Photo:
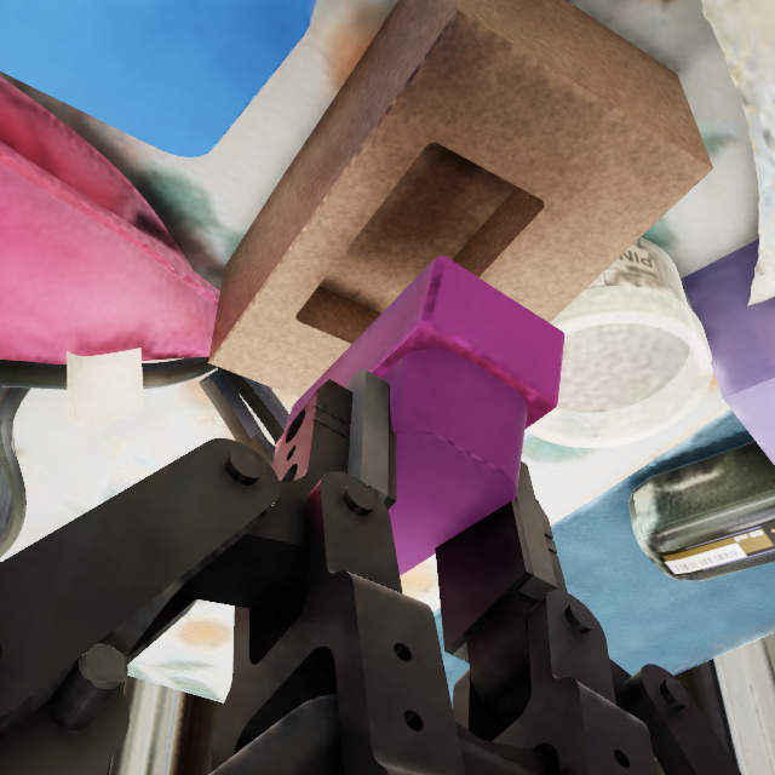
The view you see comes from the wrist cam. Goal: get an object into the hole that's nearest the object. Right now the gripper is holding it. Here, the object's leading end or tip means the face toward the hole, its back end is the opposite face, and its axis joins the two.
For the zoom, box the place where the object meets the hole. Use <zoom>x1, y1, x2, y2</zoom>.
<zoom>220, 50, 690, 520</zoom>
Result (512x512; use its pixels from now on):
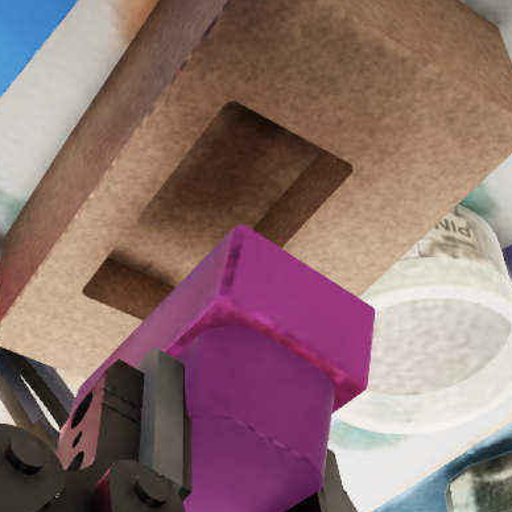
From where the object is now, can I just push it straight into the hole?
Not yet. Tilt the object's back end 11° to the right, pivoting on its leading end. Then guide it straight in.
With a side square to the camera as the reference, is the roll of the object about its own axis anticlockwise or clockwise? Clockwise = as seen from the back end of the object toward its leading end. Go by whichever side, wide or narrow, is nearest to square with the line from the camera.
Clockwise
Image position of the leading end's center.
(214,353)
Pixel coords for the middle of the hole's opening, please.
(209,234)
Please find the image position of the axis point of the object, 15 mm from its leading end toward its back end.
(201,411)
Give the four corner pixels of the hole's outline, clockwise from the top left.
(229,97), (357,167), (193,342), (79,293)
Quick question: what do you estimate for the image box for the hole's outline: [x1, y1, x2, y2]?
[79, 97, 357, 342]
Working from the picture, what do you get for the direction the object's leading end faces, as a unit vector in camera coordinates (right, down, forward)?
[0.20, -0.73, 0.65]
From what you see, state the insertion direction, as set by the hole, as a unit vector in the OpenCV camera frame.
[0.00, -0.76, 0.66]
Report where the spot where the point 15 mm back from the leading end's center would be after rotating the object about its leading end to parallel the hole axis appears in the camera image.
(216,412)
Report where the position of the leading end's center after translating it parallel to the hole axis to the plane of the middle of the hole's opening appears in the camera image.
(211,234)
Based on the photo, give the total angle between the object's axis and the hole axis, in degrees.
11
